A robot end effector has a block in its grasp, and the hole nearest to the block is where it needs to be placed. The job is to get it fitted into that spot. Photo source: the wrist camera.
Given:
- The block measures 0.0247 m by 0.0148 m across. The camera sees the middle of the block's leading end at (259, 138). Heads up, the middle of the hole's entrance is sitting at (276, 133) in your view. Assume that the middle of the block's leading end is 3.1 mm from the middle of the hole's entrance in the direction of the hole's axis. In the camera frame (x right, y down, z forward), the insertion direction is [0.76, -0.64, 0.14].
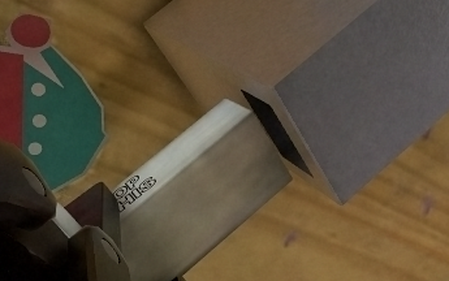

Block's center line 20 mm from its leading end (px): (202, 186)
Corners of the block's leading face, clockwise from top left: (225, 96), (252, 110), (294, 179), (266, 162)
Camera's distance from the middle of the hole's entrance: 14.1 cm
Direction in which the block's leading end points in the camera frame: [0.76, -0.63, 0.18]
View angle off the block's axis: 76°
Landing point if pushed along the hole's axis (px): (268, 131)
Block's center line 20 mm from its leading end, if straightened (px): (202, 186)
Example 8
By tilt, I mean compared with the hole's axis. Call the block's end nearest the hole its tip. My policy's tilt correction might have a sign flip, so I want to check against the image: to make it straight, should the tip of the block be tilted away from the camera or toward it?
The tip should be tilted toward the camera.
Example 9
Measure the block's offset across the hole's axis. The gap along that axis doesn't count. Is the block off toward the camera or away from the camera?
away from the camera
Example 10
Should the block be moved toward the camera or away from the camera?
toward the camera
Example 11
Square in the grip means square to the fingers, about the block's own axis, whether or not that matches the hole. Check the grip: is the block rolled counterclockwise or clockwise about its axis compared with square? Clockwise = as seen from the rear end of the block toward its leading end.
Clockwise
